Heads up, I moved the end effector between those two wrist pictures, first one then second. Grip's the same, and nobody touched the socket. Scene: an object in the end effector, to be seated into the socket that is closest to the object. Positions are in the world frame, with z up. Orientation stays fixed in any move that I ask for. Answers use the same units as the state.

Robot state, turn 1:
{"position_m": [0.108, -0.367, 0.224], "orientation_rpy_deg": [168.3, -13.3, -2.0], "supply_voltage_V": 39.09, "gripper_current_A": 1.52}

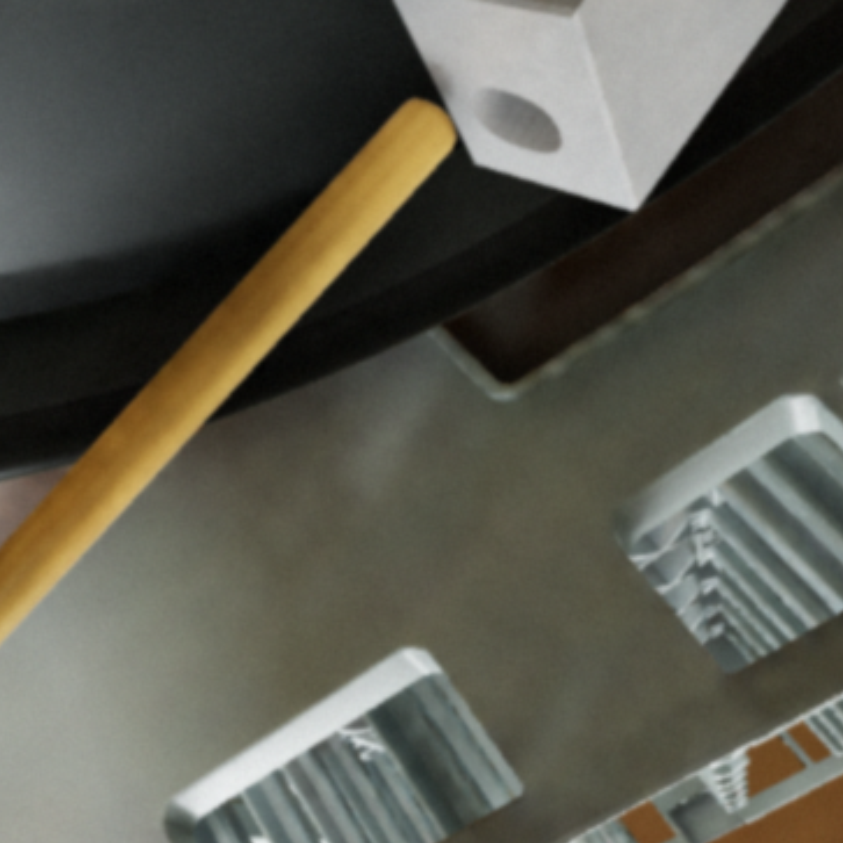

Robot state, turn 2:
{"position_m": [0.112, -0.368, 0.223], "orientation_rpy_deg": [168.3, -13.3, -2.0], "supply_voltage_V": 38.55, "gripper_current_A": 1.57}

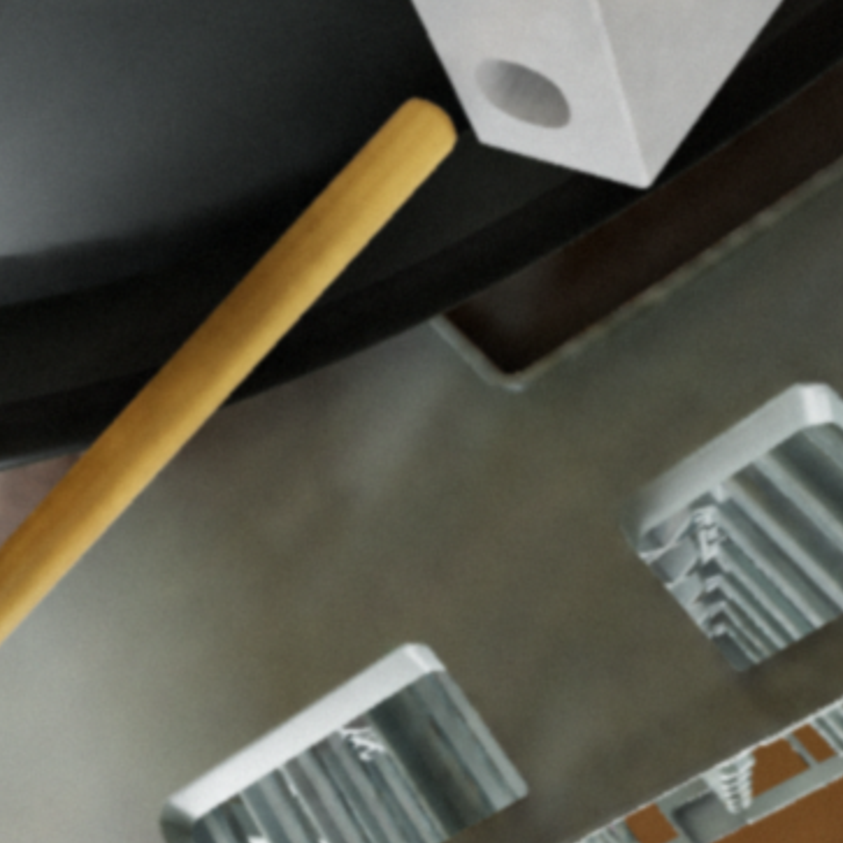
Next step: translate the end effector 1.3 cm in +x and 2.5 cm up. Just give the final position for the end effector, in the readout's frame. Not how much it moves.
[0.125, -0.368, 0.248]
